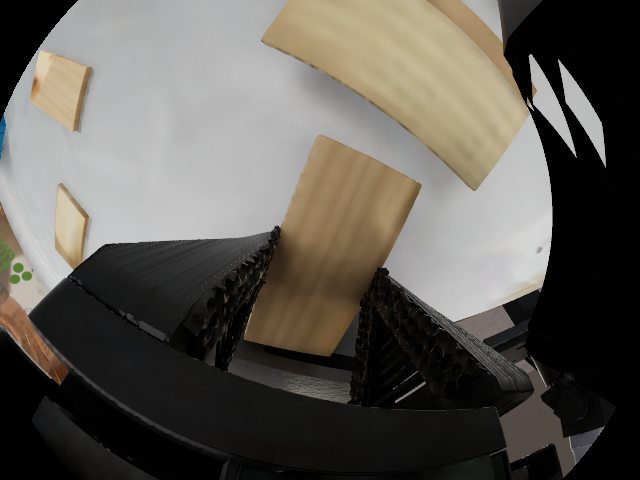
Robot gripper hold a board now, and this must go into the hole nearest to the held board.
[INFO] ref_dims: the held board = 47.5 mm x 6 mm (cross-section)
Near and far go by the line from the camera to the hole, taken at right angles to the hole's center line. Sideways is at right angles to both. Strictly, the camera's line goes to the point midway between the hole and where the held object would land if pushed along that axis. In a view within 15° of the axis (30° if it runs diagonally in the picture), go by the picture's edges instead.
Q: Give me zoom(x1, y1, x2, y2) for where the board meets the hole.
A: zoom(140, 110, 490, 460)
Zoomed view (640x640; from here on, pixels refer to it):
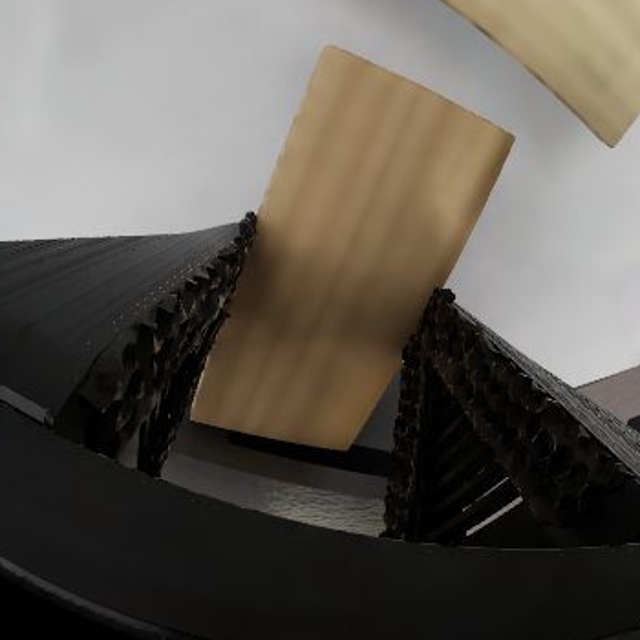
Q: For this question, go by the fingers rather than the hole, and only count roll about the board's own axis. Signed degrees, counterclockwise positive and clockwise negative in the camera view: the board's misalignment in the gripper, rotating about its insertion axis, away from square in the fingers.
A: 9°
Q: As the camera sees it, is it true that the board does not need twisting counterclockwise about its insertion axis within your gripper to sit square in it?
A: Yes
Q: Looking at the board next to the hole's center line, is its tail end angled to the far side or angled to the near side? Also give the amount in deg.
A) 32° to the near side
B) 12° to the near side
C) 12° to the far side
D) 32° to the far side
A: C
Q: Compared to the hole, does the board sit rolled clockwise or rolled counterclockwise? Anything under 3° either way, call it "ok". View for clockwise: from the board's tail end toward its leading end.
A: Counterclockwise
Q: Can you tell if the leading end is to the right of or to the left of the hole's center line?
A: Left
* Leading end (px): (271, 432)
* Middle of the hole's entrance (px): (314, 449)
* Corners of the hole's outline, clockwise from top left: (232, 413), (390, 451), (392, 478), (226, 442)
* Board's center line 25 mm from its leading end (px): (301, 368)
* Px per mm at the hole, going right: 3.4
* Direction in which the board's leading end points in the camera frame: [-0.38, 0.88, 0.28]
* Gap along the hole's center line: 0.0016 m
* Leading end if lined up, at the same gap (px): (316, 447)
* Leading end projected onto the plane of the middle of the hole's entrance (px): (269, 434)
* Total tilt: 13°
